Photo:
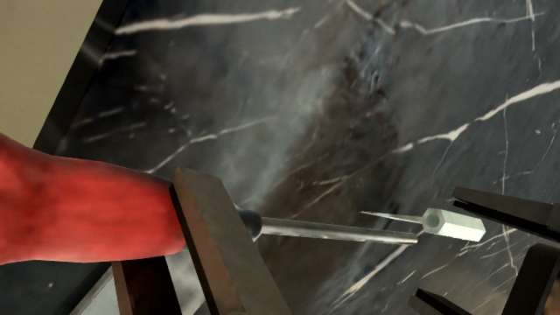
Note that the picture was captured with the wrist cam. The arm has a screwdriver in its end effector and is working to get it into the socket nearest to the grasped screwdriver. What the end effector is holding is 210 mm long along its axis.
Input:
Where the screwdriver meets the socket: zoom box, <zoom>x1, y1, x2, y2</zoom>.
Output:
<zoom>360, 200, 460, 300</zoom>
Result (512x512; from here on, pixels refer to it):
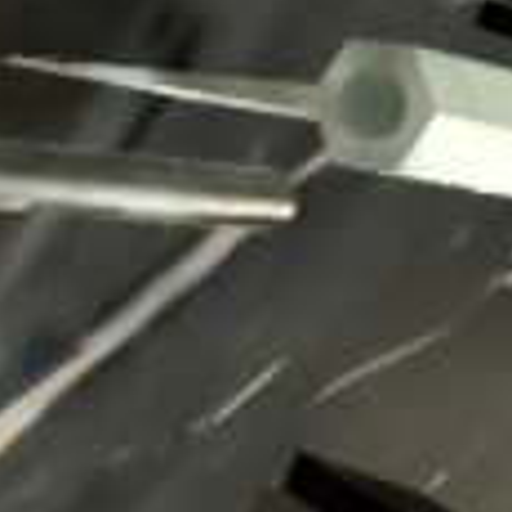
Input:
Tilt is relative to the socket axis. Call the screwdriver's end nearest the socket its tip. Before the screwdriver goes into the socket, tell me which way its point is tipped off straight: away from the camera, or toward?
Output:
Away
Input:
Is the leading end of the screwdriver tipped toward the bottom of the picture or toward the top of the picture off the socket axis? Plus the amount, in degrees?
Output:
Up, 2°
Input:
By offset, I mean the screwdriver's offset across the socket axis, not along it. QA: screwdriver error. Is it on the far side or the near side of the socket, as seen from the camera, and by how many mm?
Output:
Far side, 1.4 mm
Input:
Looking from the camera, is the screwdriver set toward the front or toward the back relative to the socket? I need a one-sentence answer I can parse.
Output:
It is set toward the back.
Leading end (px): (272, 200)
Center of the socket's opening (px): (371, 105)
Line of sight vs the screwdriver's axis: 30°
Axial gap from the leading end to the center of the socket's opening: 11.3 mm
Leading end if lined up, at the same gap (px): (304, 90)
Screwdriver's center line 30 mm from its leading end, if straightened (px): (68, 166)
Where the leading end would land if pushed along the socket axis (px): (340, 211)
